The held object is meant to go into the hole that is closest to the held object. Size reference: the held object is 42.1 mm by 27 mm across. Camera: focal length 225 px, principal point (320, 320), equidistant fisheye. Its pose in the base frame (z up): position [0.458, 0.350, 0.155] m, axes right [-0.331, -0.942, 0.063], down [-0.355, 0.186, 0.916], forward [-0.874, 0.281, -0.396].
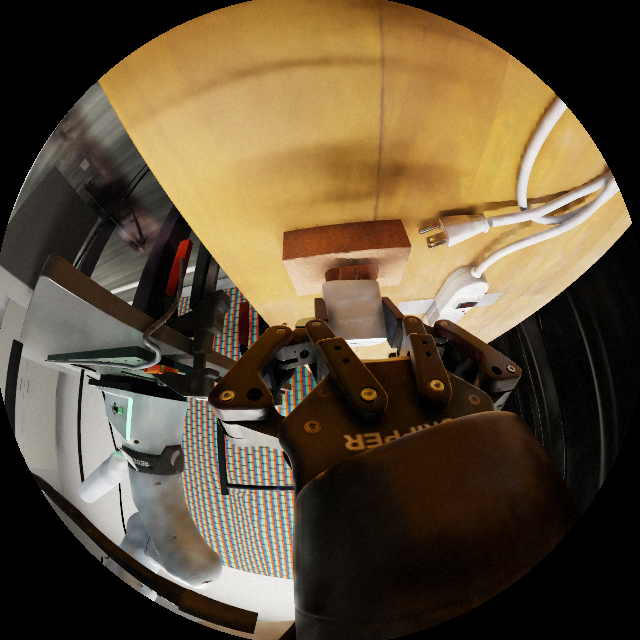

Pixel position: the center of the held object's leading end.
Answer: (347, 269)
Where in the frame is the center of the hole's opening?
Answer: (352, 276)
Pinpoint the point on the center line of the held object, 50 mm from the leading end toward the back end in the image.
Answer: (354, 332)
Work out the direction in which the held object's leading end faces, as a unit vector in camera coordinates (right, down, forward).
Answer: [-0.06, -0.96, 0.28]
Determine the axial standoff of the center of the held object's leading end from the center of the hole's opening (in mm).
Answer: 0 mm
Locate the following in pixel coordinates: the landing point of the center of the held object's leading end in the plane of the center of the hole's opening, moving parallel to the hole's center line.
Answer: (347, 268)
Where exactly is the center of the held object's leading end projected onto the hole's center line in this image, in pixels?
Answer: (352, 276)
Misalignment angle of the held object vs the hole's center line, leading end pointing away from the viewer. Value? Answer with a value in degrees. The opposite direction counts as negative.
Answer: -6.8
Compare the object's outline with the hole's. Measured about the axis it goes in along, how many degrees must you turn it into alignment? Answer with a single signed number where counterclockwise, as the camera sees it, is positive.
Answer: +9.2 degrees
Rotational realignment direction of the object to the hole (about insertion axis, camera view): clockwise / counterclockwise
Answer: counterclockwise
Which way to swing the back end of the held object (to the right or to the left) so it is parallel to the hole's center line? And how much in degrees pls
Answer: right, 1.5°
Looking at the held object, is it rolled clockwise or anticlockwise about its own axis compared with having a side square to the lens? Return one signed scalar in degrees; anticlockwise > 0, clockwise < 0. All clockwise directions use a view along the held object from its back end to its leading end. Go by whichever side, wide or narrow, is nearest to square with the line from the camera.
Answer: -12.1
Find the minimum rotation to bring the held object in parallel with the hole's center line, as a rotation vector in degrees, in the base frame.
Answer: [2, 7, 0]
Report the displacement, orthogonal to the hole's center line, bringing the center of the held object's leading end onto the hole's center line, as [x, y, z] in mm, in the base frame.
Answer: [-11.5, -1.2, 0.0]
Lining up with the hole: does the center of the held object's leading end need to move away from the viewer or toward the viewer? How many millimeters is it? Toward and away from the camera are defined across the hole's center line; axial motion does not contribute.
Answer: away, 11 mm
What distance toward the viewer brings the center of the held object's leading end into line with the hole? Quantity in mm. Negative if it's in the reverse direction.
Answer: -11
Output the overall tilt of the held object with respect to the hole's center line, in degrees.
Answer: 7.0°
